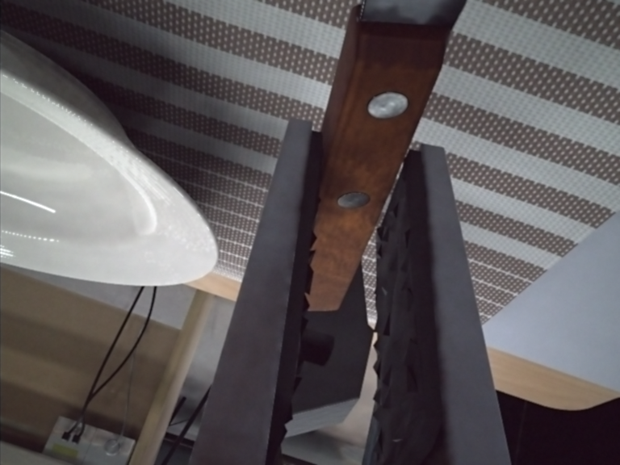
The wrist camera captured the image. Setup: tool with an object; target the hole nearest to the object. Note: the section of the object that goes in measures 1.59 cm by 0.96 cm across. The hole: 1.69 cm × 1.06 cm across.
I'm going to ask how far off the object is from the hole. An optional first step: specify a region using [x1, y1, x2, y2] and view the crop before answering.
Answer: [140, 170, 430, 460]
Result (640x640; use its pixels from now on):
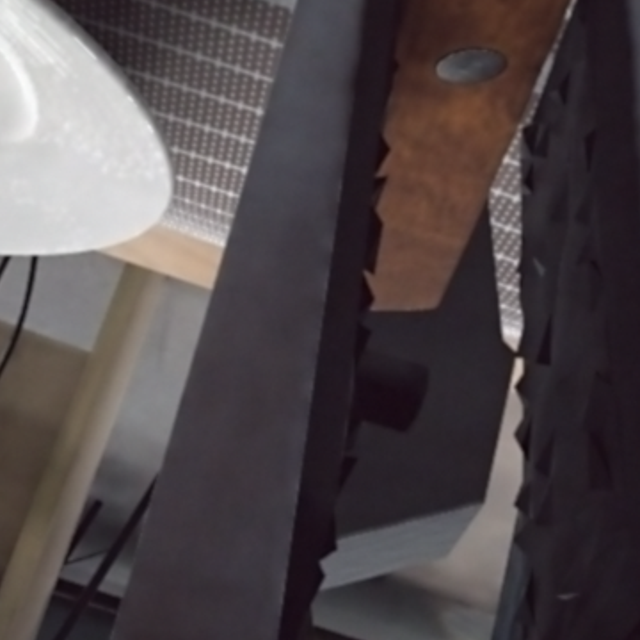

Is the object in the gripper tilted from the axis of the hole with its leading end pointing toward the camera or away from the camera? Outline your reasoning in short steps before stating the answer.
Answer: Leading end at (381, 275)
50 mm back along its center line: (448, 77)
If it were straight, that would be at (449, 48)
The difference has a component of 27.3 px toward the camera
At about 9.17 px/mm, that's 27.3 / 9.17 = 3.0 mm
Its tail end leans asin(3.0 / 50) = 3° that way, so its leading end points away from the camera
=> Away

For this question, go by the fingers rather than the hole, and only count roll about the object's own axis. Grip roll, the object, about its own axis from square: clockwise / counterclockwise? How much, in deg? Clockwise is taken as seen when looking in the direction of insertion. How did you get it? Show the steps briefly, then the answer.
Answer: Across its leading end, its midline runs from (319, 274) to (442, 275)
Square in the fingers, that would run from (320, 264) to (442, 285)
So it's rolled about 10° counterclockwise
=> Counterclockwise, 10°

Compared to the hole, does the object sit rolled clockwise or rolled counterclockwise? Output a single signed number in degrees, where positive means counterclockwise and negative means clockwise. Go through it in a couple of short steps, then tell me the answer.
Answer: Across its leading end, its midline runs from (319, 274) to (442, 275)
Matched to the hole, that would run from (322, 257) to (440, 292)
So it's rolled about 17° counterclockwise
=> +17

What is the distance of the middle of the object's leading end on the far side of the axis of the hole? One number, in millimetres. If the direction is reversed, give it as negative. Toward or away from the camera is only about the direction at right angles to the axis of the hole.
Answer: +0.8

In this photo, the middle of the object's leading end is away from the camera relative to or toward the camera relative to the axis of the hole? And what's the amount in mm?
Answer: Away, 0.8 mm
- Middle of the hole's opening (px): (368, 385)
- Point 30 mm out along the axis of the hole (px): (395, 303)
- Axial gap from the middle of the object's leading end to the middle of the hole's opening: 34.7 mm
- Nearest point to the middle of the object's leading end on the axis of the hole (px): (401, 287)
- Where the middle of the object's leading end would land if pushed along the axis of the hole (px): (352, 374)
